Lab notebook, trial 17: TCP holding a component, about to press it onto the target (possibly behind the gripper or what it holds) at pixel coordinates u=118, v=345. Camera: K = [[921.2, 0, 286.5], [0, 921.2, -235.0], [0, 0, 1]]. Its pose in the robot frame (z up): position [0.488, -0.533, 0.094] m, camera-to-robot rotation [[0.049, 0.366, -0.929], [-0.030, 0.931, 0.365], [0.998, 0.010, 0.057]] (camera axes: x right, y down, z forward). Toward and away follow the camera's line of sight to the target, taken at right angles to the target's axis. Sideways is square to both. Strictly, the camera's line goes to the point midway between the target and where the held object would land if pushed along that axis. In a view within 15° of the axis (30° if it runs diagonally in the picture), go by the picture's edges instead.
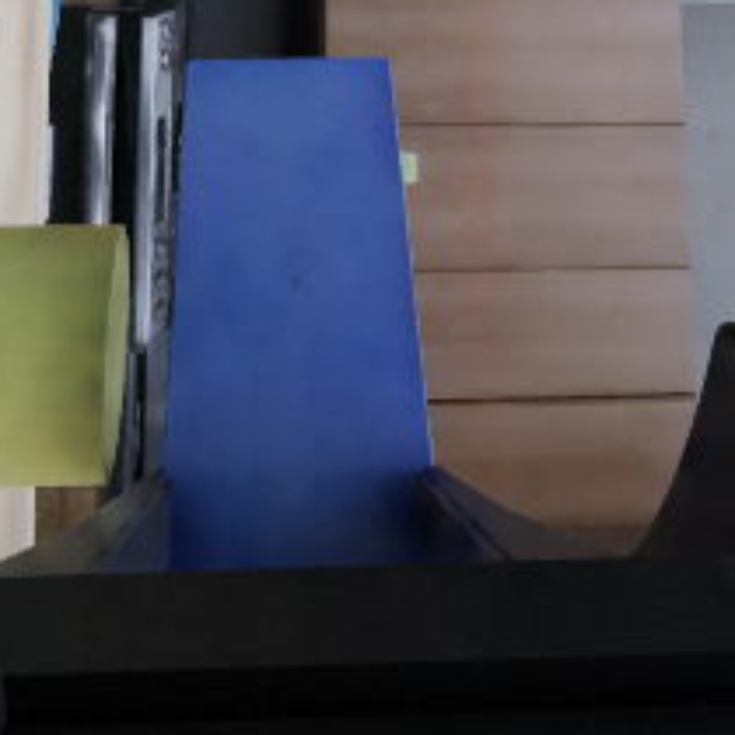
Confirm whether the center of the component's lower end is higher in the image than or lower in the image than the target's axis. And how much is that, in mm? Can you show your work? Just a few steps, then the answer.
Leading end at (191, 353), target at (118, 345)
Gap along the axis ≈ 12.7 mm
Pushed straight on, it lands at (119, 355)
Its miss has a component of 10.1 px down in the image
Scale that way ≈ 6.71 px/mm
Offset = 10.1 / 6.71 = 1.5 mm
Final answer: Lower, 1.5 mm

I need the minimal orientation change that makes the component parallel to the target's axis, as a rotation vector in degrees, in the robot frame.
[-2, -2, 0]

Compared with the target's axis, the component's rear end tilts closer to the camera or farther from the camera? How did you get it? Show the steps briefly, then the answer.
If it were straight, the component would be seen about 88° from end-on
It's seen about 85° from end-on
Its rear end leans 88 - 85 = 3° closer to the camera, so its leading end points farther from the camera
Final answer: Closer

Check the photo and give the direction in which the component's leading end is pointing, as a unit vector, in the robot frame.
[-0.03, 0.04, -1.00]

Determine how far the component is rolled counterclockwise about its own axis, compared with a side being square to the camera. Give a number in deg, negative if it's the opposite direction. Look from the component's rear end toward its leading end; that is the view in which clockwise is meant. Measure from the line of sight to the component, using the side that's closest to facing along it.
-11

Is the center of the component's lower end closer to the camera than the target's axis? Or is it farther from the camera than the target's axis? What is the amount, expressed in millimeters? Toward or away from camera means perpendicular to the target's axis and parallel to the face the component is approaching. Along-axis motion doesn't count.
Hard to tell from this view: somewhere between 1.0 mm closer and 24.0 mm farther. A closer look or another angle would help.
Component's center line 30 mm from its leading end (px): (359, 349)
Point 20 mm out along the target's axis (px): (232, 342)
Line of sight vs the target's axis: 84°
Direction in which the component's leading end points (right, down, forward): [-1.00, 0.02, -0.01]
